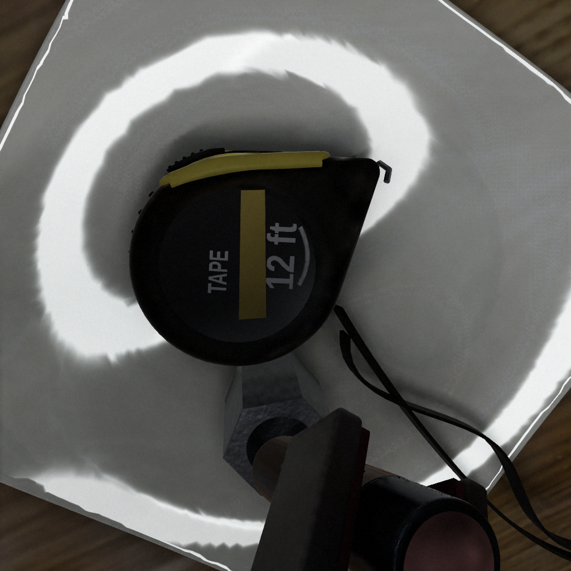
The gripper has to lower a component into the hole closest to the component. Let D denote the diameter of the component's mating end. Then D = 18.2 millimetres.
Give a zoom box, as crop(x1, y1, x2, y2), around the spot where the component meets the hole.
crop(130, 281, 420, 571)
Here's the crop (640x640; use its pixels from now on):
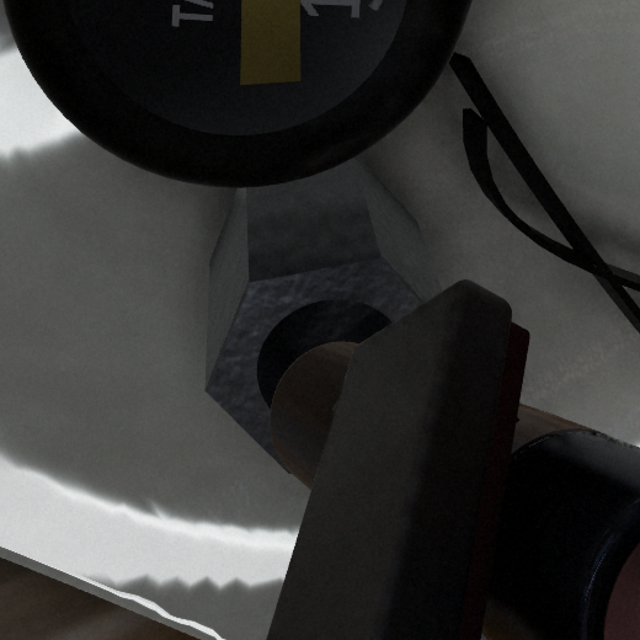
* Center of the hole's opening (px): x=333, y=368
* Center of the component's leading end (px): x=335, y=413
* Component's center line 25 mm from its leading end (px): x=408, y=456
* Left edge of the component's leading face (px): x=267, y=429
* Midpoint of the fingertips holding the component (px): x=565, y=407
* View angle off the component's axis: 21°
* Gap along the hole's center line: 11 mm
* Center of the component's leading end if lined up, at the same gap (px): x=340, y=416
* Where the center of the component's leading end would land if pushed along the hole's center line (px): x=328, y=365
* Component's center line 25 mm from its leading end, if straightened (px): x=356, y=552

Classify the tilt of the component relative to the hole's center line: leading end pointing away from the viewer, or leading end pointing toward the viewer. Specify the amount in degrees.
21° away

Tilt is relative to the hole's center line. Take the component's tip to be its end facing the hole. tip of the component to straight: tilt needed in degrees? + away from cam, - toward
-21°

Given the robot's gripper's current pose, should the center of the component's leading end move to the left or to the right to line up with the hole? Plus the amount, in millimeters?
1 mm right
